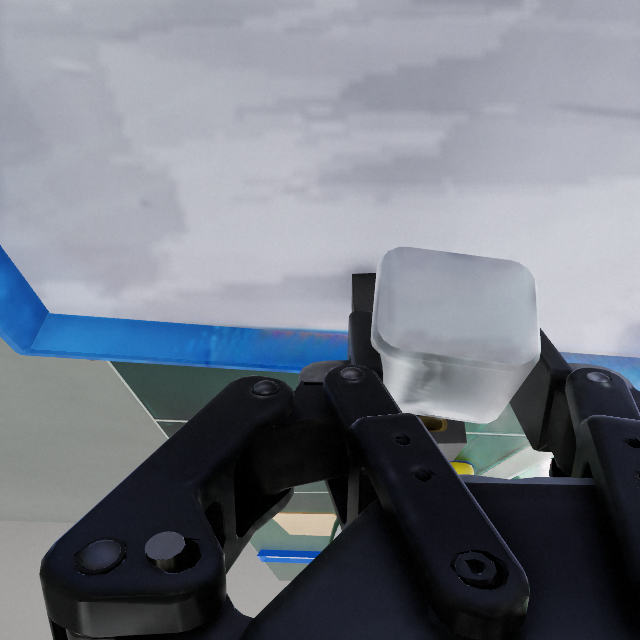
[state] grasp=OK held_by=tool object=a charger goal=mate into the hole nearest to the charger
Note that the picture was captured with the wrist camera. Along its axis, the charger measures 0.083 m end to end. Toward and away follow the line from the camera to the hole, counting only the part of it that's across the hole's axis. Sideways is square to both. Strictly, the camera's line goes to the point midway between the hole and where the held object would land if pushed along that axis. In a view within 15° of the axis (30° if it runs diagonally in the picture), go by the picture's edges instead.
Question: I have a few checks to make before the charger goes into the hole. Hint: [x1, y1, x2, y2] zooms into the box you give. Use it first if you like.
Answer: [330, 310, 490, 470]
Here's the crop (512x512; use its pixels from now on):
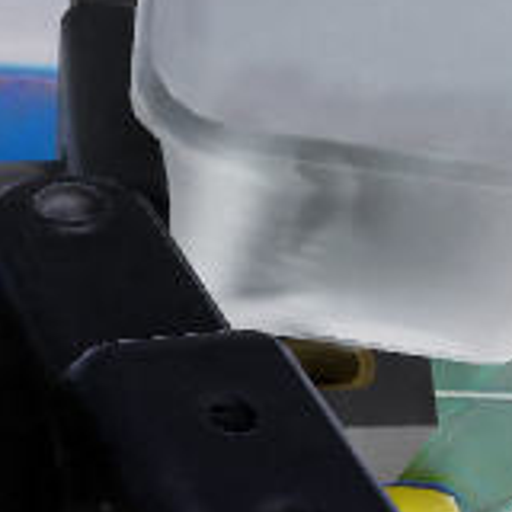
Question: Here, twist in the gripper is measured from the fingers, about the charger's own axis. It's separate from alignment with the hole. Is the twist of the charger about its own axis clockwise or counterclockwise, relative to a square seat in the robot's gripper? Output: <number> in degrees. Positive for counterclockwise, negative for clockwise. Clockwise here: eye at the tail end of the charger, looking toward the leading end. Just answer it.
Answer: -5
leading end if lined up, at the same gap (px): [271, 332]
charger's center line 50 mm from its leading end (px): [343, 153]
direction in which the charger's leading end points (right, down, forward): [0.00, 0.45, 0.89]
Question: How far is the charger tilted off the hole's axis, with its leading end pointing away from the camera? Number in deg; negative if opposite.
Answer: -3
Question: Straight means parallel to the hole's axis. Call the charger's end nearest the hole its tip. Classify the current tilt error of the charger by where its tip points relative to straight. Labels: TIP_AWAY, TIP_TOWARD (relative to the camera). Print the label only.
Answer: TIP_TOWARD
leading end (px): [264, 332]
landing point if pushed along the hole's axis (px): [251, 366]
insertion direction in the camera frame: [0.04, 0.42, 0.91]
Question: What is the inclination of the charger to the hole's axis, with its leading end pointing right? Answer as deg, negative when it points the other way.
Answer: -1
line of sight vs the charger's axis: 20 degrees
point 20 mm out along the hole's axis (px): [276, 319]
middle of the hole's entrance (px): [258, 366]
